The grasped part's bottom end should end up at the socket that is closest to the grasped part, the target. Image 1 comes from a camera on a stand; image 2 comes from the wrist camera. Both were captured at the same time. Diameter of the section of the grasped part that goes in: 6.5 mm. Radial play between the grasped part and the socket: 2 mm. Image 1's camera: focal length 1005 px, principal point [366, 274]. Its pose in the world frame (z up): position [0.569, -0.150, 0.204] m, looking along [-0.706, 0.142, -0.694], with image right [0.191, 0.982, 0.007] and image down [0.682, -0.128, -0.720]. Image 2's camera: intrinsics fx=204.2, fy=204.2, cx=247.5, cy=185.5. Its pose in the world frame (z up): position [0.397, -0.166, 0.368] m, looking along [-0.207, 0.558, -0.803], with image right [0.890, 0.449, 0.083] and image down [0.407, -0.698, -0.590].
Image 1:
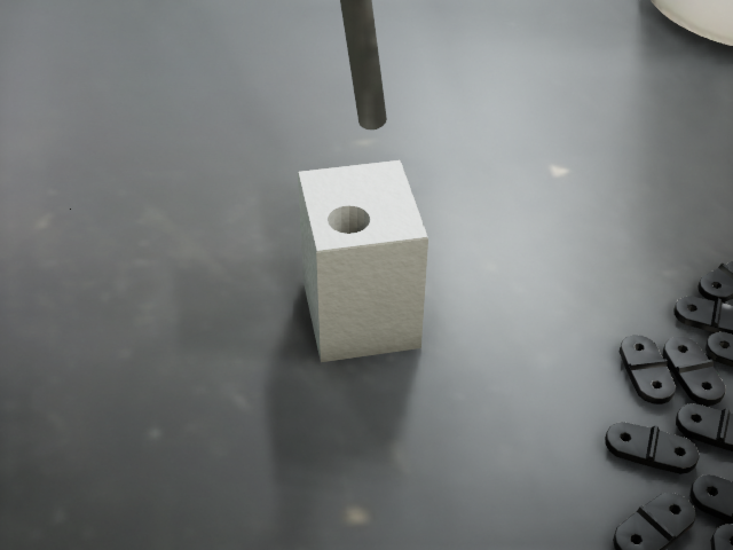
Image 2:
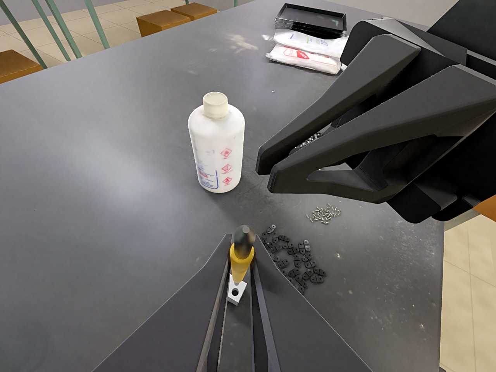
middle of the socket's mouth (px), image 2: [235, 291]
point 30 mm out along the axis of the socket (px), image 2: [235, 288]
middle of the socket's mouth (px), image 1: [348, 219]

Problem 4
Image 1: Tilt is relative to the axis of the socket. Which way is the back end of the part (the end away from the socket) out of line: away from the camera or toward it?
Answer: Toward it

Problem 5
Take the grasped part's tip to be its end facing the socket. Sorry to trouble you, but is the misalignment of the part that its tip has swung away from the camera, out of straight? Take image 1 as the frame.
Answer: Yes

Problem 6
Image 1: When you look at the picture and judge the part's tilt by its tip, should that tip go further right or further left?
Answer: The tip should go further left.

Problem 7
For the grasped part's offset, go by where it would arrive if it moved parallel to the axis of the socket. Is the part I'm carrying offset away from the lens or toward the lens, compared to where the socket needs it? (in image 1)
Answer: It's offset away from the lens.

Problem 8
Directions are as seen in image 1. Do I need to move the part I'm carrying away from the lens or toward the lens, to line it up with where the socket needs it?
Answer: I need to move it toward the lens.
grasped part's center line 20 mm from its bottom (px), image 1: [362, 50]
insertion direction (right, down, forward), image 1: [-0.01, 0.72, 0.69]
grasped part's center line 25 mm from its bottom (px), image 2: [236, 282]
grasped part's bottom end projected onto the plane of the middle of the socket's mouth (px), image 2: [235, 287]
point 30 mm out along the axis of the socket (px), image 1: [348, 119]
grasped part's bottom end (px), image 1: [373, 122]
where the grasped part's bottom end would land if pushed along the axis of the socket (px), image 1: [371, 210]
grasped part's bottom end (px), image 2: [236, 283]
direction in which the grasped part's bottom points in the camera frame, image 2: [-0.06, 0.48, 0.88]

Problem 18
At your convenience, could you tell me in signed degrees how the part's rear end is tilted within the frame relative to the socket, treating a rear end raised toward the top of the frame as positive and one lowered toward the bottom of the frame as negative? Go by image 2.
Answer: -8°

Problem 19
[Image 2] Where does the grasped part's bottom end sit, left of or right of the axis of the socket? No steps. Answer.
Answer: right

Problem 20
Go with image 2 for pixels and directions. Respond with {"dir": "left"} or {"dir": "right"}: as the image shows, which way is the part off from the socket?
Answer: {"dir": "right"}
